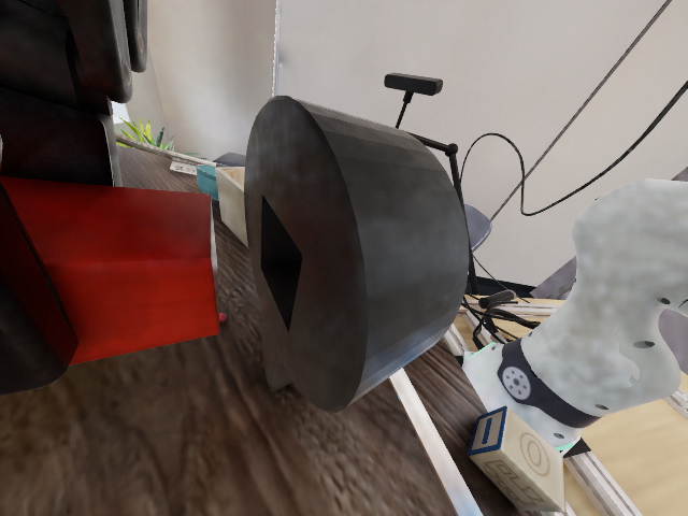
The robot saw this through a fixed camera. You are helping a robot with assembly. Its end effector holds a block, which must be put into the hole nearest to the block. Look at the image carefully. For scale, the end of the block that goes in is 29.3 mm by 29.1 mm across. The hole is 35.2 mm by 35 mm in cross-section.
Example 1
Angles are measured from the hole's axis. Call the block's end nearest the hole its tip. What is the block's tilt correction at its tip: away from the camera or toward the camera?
The tip needs 4° away from the camera.
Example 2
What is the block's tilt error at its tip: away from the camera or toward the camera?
The tip is off by 4° toward the camera.
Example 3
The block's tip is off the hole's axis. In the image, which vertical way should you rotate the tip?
Up
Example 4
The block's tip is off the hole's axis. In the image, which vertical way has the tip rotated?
Down
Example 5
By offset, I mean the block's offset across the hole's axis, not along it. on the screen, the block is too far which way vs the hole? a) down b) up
b
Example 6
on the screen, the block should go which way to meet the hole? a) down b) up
a
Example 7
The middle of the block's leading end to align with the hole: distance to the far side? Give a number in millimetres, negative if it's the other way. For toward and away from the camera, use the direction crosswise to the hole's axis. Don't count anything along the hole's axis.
+2
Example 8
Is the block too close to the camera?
Yes.
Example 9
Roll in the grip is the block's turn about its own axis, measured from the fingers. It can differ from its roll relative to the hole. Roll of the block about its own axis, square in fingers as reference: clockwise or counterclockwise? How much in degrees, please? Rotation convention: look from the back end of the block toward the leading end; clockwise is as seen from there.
0°
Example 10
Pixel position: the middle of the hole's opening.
(275, 263)
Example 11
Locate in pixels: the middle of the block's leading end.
(215, 262)
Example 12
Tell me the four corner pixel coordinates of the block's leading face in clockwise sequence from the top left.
(211, 192), (218, 265), (220, 335), (211, 257)
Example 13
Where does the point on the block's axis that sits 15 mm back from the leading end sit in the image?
(145, 267)
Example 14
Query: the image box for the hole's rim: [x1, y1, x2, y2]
[260, 192, 303, 333]
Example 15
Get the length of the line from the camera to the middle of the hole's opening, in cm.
7.4 cm
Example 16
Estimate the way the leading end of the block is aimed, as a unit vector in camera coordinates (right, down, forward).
[0.86, -0.06, 0.51]
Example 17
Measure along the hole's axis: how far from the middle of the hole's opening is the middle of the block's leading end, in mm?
17 mm
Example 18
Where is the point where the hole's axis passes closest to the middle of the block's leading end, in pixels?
(217, 273)
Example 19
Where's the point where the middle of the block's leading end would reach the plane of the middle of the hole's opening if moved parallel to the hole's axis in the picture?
(276, 254)
